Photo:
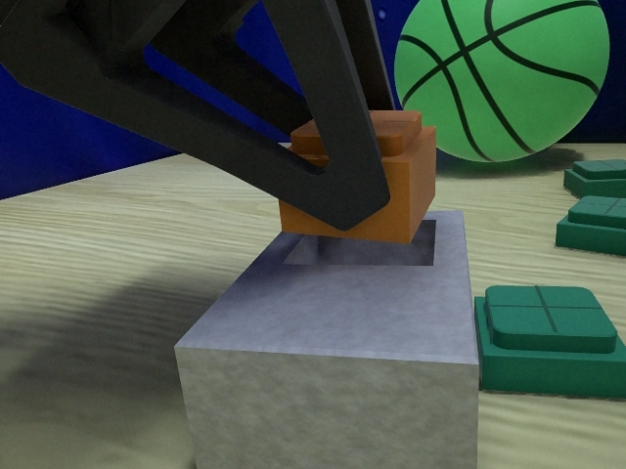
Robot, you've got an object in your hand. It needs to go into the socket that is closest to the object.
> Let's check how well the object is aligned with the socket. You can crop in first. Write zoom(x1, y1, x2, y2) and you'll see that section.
zoom(170, 110, 430, 370)
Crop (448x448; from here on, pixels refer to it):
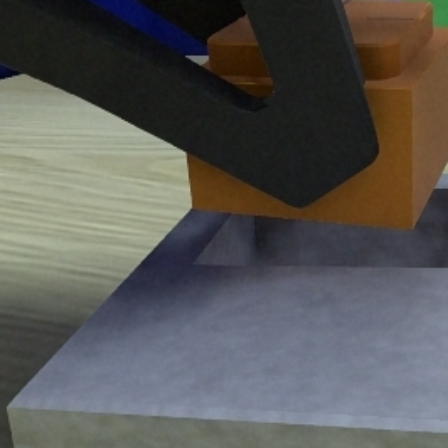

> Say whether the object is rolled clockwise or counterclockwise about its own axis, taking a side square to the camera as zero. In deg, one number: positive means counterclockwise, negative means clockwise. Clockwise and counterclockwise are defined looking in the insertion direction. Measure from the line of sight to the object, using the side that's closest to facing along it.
-18

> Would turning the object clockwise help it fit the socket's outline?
No.

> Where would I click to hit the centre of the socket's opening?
[336, 223]

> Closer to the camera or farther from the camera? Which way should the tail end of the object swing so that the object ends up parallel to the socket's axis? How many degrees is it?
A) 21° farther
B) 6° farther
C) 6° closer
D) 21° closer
B

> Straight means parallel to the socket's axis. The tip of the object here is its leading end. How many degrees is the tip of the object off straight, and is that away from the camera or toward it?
6°, away from the camera

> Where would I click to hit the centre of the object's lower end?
[331, 176]

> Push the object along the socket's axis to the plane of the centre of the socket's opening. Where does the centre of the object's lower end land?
[333, 222]

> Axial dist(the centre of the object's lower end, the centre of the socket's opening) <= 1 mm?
no

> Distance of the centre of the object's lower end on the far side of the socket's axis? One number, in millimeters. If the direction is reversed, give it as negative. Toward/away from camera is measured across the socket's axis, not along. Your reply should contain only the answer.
0.5

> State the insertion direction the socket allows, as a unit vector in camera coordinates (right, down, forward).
[0.08, 0.95, 0.31]

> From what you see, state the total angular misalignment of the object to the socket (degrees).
6
